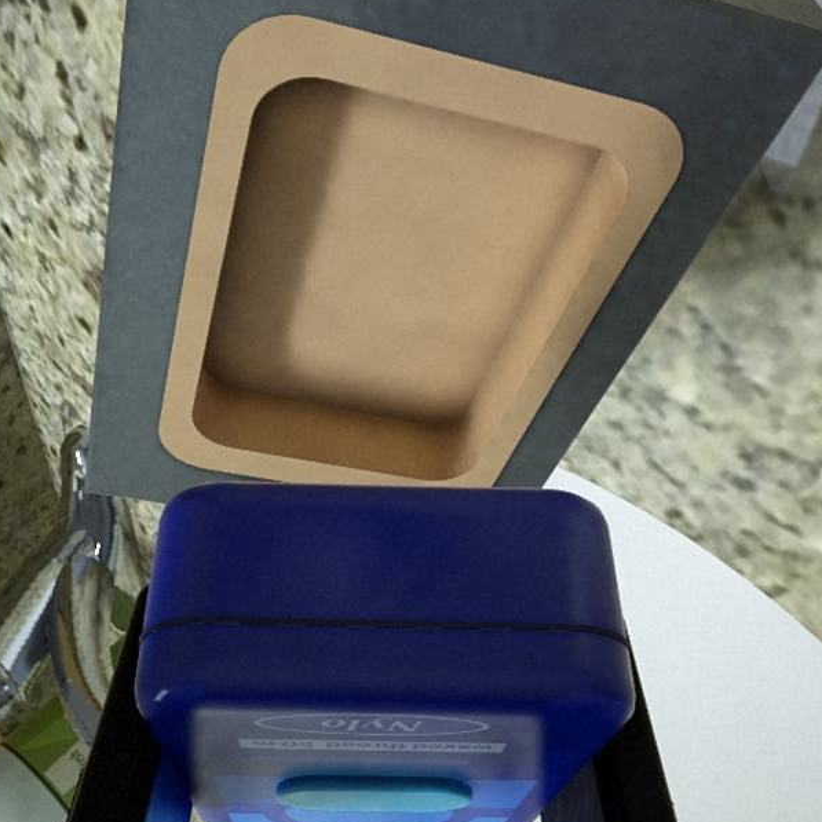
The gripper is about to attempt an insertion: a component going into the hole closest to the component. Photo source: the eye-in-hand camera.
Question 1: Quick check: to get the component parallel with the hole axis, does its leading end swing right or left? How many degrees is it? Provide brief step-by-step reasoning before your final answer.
Leading end at [373, 606]
10 mm back along its center line: [373, 701]
If it were straight, that would be at [375, 695]
The difference has a component of 1.5 px left
At about 10.01 px/mm, that's 1.5 / 10.01 = 0.1 mm
Its rear end leans asin(0.1 / 10) = 1° that way, so its leading end points right
Answer: Left, 1°

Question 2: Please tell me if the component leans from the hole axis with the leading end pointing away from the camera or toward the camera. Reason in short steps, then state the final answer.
If it were straight, the component would be seen about 59° from end-on
It's seen about 68° from end-on
Its rear end leans 68 - 59 = 9° away from the camera, so its leading end points toward the camera
Answer: Toward

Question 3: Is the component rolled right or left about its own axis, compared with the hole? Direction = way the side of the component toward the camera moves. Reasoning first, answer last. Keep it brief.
Across its leading end, its midline runs from [194, 603] to [551, 610]
Matched to the hole, that would run from [194, 586] to [539, 625]
So it's rolled about 13° left
Answer: Left

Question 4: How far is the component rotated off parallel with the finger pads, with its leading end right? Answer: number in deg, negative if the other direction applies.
-2

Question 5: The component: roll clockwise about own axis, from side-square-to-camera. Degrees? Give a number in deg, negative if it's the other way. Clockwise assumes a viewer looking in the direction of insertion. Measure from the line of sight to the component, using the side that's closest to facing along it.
+2

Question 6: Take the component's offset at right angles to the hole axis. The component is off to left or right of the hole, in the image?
Left

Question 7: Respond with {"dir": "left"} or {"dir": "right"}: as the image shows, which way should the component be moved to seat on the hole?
{"dir": "right"}

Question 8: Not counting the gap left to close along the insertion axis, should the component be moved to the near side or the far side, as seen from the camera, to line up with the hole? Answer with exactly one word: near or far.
near

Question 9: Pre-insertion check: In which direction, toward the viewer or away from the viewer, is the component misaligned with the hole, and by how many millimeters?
Away from the viewer, 6.4 mm

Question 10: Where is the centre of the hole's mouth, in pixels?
[384, 319]

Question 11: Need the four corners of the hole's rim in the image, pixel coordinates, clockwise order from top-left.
[262, 62], [649, 159], [463, 487], [186, 440]

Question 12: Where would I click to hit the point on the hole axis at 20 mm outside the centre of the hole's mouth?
[387, 436]

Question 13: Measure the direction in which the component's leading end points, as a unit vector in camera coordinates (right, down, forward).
[0.01, -0.82, 0.57]

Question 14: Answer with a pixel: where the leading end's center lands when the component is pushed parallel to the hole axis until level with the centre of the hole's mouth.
[370, 355]

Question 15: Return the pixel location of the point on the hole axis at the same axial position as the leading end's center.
[391, 573]
